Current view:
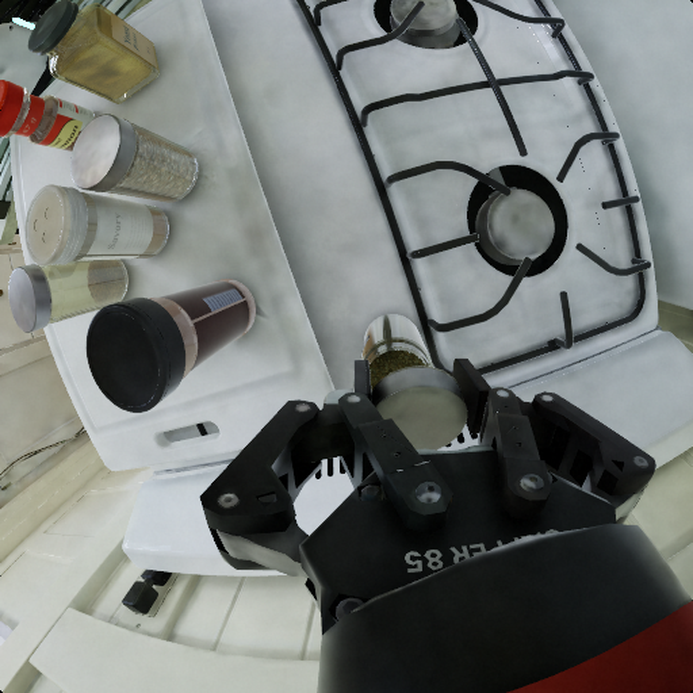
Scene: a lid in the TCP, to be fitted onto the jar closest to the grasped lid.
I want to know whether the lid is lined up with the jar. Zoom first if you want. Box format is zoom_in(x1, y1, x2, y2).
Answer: zoom_in(310, 310, 490, 490)
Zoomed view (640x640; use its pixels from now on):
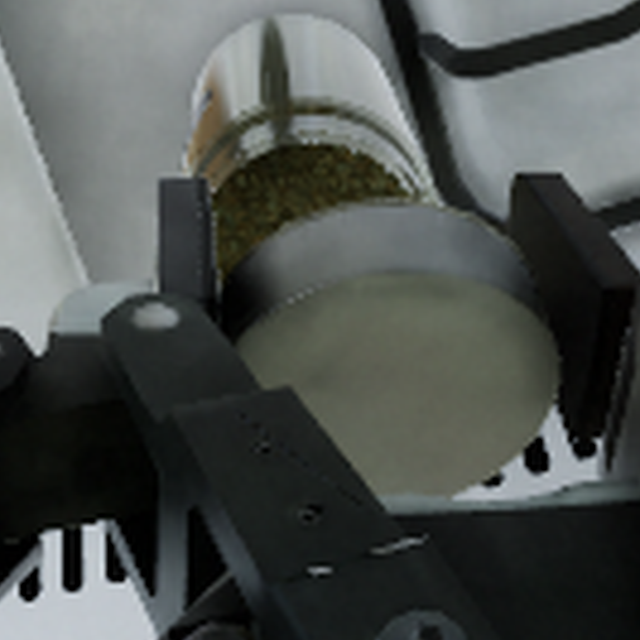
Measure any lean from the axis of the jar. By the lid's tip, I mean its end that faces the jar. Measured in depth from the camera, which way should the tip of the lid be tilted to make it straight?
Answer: Away from the camera
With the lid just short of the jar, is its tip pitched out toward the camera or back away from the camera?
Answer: Out toward the camera
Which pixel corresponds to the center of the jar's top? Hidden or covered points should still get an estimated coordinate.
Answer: (311, 253)
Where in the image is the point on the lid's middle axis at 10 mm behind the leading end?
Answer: (383, 386)
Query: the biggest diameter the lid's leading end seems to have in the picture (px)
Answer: 339
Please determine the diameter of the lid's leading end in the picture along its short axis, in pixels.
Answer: 245
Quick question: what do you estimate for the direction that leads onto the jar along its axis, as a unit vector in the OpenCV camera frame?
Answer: [0.10, -0.28, 0.95]
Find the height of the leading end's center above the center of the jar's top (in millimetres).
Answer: 32.7
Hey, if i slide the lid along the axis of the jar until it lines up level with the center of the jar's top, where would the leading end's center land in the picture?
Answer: (355, 243)
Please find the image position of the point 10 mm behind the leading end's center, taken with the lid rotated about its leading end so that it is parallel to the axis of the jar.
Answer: (380, 368)
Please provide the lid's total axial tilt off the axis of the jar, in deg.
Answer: 17
